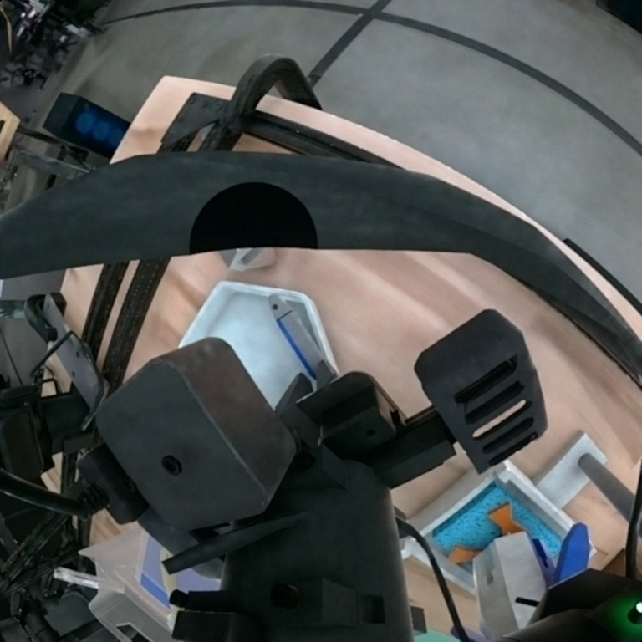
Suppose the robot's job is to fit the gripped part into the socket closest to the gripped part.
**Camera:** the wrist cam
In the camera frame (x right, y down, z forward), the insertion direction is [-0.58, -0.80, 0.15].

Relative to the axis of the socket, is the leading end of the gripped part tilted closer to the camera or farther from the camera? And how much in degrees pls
closer, 6.6°
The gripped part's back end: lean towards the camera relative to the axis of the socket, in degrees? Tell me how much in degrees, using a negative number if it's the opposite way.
-6.6
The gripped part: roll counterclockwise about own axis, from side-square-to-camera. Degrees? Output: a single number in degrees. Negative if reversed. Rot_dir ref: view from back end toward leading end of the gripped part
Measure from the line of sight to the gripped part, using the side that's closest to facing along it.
18.5
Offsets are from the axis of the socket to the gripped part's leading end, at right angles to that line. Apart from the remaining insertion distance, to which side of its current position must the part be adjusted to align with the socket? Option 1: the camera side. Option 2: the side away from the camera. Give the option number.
1
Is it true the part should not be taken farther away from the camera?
Yes
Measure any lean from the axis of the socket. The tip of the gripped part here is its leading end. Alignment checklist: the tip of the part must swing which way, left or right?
left
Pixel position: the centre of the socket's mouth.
[251, 255]
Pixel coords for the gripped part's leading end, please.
[271, 295]
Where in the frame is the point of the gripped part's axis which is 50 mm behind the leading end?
[315, 363]
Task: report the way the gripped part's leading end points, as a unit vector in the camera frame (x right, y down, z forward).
[-0.54, -0.84, 0.04]
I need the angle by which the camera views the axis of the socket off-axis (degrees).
64.2°
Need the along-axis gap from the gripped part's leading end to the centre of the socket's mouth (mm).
28 mm
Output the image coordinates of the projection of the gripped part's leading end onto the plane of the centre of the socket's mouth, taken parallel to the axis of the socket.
[248, 261]
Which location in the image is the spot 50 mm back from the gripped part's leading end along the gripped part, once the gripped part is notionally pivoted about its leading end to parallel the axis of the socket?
[318, 361]
